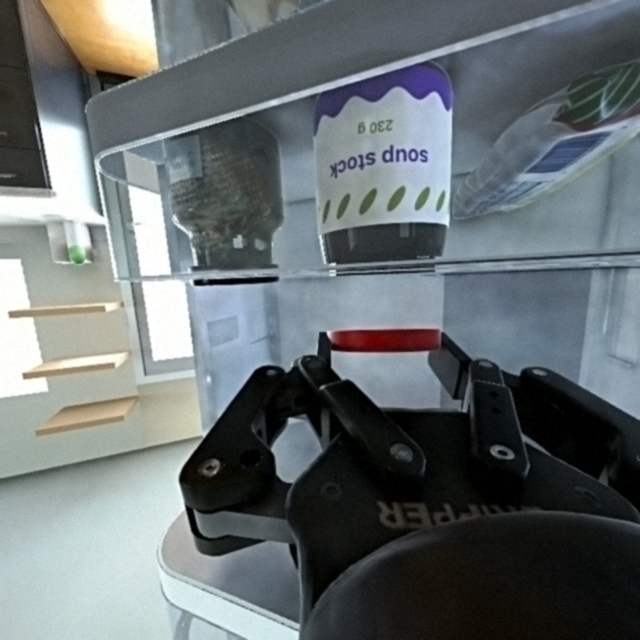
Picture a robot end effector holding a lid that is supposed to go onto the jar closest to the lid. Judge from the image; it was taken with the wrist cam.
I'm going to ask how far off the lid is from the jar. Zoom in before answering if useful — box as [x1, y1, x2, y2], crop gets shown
[300, 240, 510, 450]
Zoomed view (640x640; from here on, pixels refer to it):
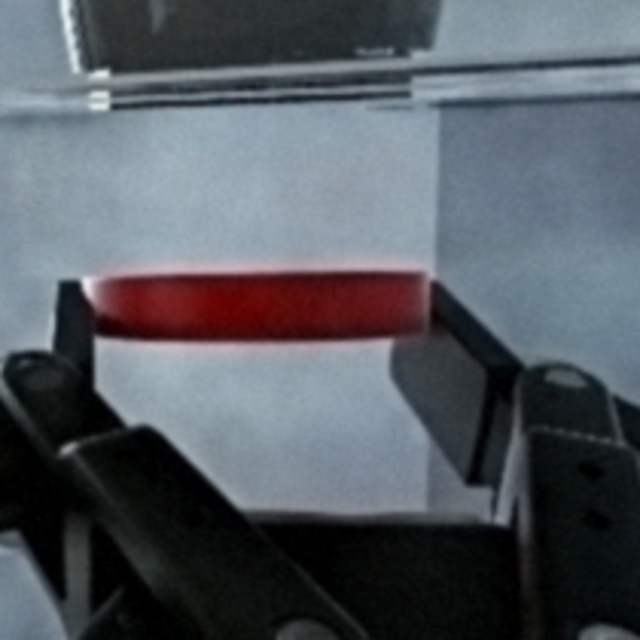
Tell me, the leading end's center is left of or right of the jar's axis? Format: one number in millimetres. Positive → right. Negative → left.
0.6
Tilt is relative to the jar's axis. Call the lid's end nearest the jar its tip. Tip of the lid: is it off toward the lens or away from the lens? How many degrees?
Away from the lens, 13°
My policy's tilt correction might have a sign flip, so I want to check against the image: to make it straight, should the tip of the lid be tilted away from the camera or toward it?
The tip should be tilted toward the camera.
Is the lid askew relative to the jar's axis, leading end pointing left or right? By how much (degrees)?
2 degrees left
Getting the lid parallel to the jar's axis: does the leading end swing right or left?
right
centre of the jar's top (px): (245, 105)
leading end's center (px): (247, 275)
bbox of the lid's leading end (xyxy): [82, 270, 429, 278]
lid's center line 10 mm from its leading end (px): (249, 327)
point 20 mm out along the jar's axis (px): (245, 211)
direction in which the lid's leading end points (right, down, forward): [-0.02, -1.00, 0.05]
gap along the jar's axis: 32.4 mm
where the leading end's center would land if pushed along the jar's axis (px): (248, 104)
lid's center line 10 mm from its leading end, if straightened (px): (247, 325)
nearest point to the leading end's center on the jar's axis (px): (244, 275)
